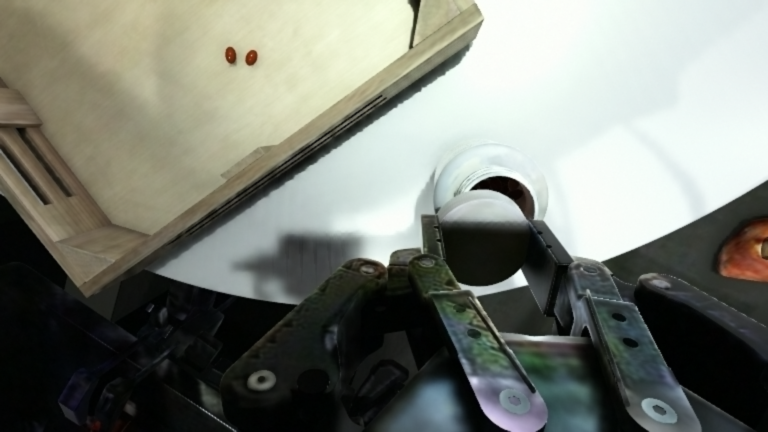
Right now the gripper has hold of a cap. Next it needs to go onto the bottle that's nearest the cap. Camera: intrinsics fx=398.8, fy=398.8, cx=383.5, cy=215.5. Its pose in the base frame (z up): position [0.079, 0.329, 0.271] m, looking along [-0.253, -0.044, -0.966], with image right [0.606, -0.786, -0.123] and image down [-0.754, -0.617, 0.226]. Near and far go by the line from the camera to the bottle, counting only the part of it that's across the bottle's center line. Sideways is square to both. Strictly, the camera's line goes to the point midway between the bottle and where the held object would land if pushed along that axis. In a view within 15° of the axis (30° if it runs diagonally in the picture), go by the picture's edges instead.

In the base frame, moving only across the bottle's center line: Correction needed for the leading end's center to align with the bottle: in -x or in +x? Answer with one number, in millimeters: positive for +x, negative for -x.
+12.1

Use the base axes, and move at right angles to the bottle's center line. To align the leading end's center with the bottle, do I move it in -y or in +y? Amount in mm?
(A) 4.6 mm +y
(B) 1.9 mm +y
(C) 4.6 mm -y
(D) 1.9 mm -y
D

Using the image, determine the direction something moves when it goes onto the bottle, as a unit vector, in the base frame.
[0.00, 0.00, -1.00]

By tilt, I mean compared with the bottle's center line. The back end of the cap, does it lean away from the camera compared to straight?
Yes

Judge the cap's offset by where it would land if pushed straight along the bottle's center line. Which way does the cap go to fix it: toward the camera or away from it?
Toward the camera, 2.9 mm.

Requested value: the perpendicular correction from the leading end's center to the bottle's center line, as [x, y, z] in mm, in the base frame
[12.1, -1.9, 0.0]

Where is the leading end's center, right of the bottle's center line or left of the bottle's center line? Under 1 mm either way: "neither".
Left

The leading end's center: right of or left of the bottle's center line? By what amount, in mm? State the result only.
11.9 mm left
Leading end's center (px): (477, 233)
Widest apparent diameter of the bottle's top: 82 px
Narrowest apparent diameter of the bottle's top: 76 px
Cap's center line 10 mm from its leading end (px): (482, 244)
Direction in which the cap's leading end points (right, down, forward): [0.04, -0.40, 0.92]
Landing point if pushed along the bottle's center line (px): (476, 229)
